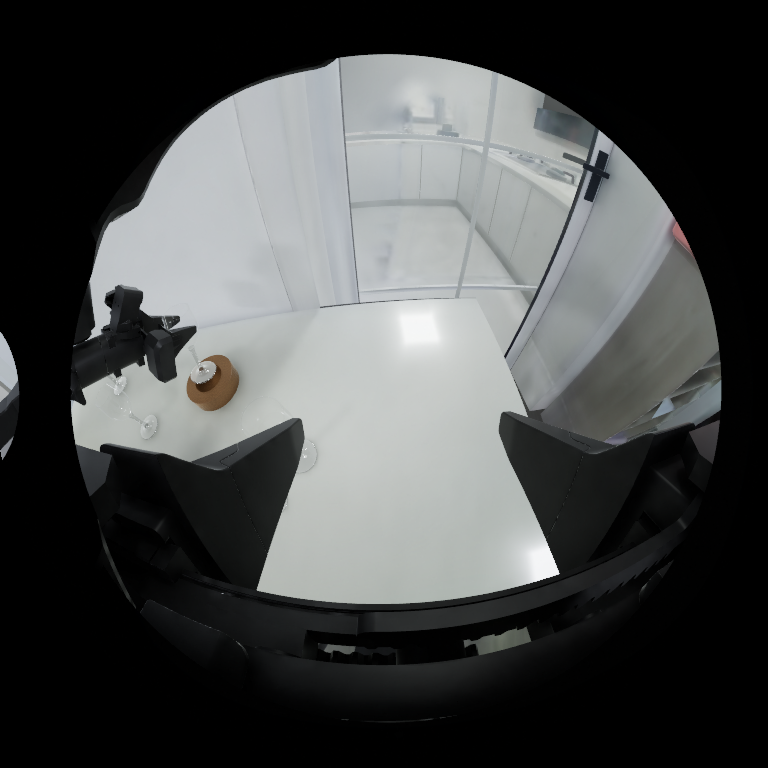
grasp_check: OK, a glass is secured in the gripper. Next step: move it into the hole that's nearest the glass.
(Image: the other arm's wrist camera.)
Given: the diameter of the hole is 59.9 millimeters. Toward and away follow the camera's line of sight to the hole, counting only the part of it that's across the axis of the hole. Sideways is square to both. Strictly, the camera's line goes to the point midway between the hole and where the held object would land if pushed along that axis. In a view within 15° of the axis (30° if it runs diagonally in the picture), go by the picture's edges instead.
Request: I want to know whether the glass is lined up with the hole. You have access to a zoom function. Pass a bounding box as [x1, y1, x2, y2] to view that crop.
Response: [100, 300, 230, 430]
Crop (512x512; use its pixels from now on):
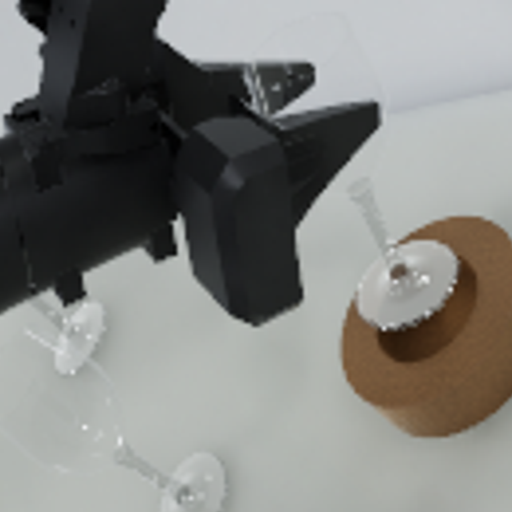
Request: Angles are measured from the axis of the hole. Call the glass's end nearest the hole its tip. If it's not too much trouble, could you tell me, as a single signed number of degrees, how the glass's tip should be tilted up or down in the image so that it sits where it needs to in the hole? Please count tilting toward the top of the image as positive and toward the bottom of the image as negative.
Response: +11°
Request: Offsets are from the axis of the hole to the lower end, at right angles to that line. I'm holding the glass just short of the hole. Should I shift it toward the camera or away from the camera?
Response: I should shift it toward the camera.
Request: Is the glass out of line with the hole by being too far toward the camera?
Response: No
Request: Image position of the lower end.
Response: (407, 285)
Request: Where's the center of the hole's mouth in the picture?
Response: (425, 307)
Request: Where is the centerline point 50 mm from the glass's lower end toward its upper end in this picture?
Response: (368, 210)
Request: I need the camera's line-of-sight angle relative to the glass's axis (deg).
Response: 50°
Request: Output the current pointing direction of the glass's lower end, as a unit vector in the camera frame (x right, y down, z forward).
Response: [-0.10, 0.63, 0.77]
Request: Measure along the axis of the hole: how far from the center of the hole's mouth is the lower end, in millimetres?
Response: Unclear from this far: about 0 to 12 mm. A closer look would help.
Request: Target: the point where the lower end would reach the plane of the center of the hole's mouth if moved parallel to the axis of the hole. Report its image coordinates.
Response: (413, 291)
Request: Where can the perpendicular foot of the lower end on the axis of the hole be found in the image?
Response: (420, 301)
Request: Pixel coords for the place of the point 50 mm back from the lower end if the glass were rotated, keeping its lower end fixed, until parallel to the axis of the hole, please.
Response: (352, 224)
